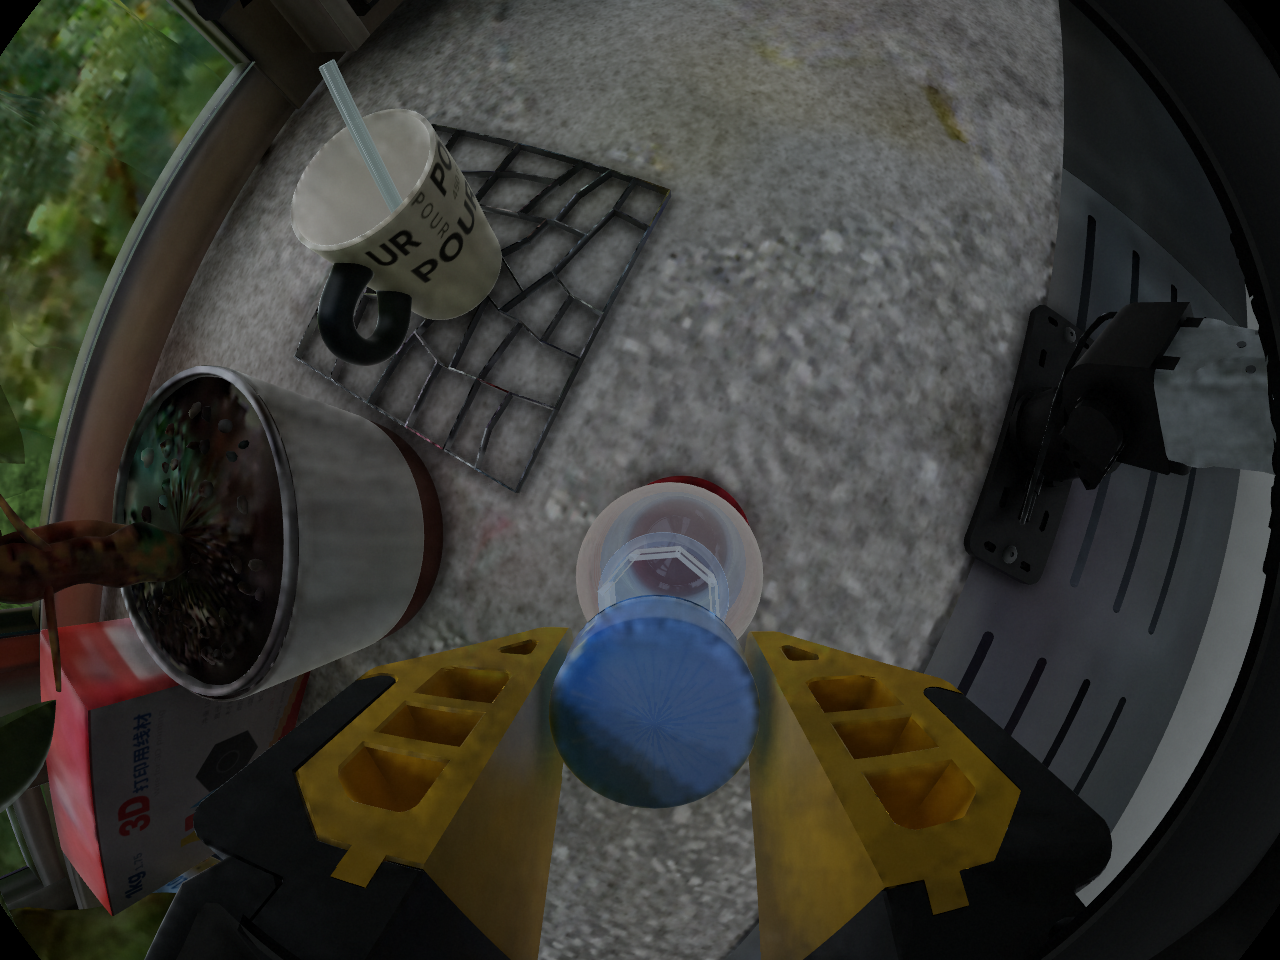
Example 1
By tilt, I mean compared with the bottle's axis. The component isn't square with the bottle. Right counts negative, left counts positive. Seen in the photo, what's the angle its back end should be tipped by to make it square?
3°
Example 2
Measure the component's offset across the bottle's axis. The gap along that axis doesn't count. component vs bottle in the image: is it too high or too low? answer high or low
low
